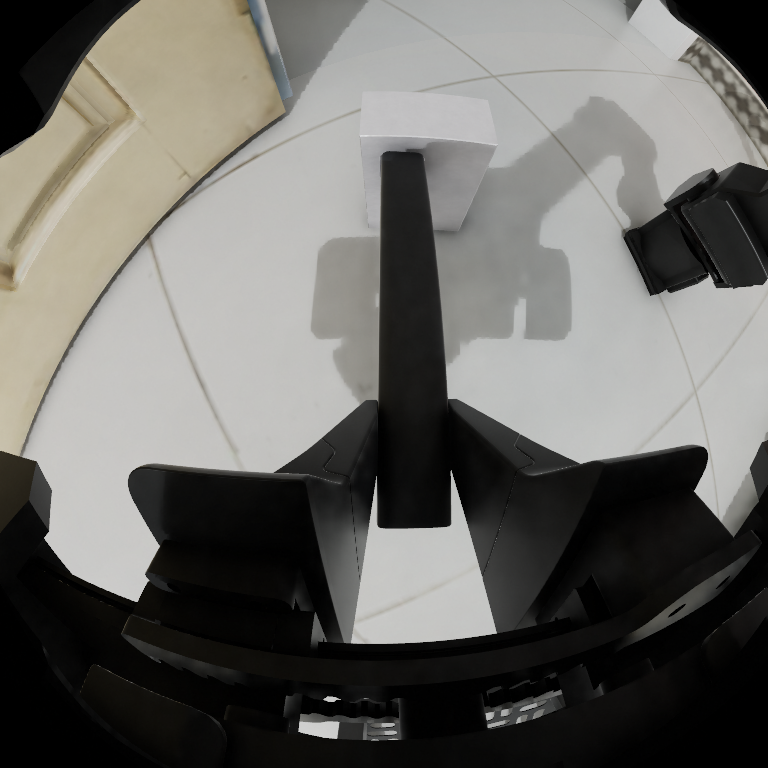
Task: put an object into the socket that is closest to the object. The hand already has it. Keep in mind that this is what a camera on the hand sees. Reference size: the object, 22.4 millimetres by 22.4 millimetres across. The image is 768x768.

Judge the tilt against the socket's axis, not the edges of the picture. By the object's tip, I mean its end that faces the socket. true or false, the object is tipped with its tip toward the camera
false
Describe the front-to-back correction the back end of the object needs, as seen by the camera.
Leaning away from the camera
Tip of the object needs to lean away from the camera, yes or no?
No
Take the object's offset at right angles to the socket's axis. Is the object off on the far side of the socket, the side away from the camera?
No
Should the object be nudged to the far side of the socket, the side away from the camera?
Yes
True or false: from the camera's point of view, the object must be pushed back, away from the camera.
True
